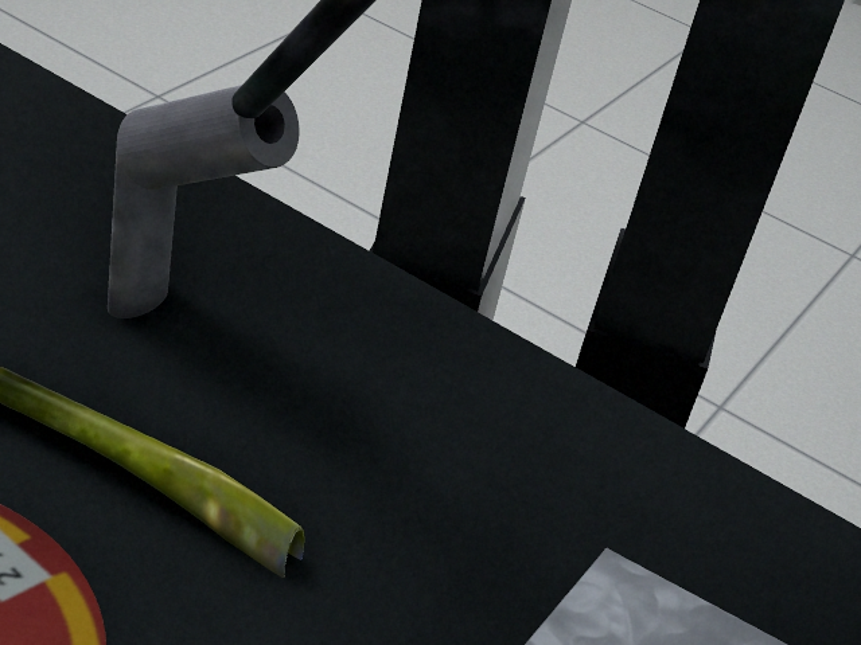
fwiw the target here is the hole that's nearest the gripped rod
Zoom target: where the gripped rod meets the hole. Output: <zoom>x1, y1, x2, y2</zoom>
<zoom>170, 20, 380, 230</zoom>
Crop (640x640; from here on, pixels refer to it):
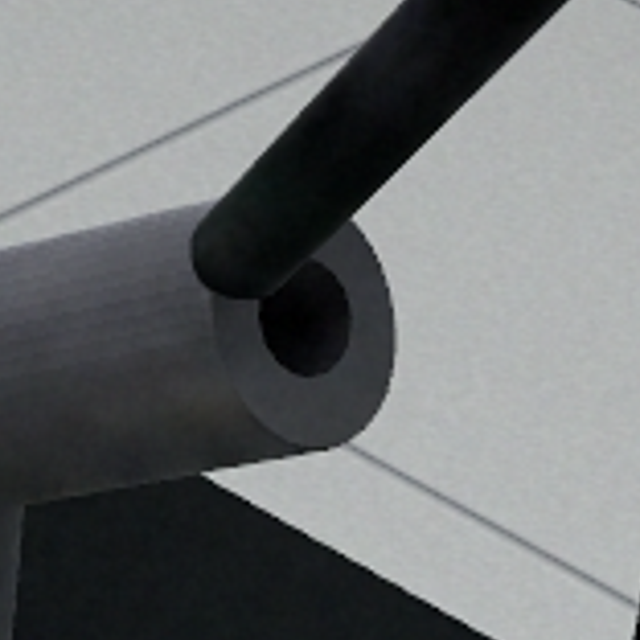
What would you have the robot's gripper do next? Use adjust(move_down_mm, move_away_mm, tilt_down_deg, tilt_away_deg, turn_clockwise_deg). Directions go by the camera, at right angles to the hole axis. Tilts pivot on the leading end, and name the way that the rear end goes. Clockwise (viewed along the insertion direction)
adjust(4.5, 8.0, 19, 14, 0)
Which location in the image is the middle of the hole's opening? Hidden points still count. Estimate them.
(305, 317)
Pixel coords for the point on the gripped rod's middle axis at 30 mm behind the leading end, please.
(436, 50)
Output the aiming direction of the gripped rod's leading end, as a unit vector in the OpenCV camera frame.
[-0.52, 0.32, 0.79]
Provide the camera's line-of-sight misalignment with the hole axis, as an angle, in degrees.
47 deg
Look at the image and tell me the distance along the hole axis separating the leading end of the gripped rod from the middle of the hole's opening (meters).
0.002 m
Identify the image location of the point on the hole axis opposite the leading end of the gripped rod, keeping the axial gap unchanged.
(326, 313)
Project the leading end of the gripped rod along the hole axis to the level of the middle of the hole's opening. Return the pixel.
(210, 268)
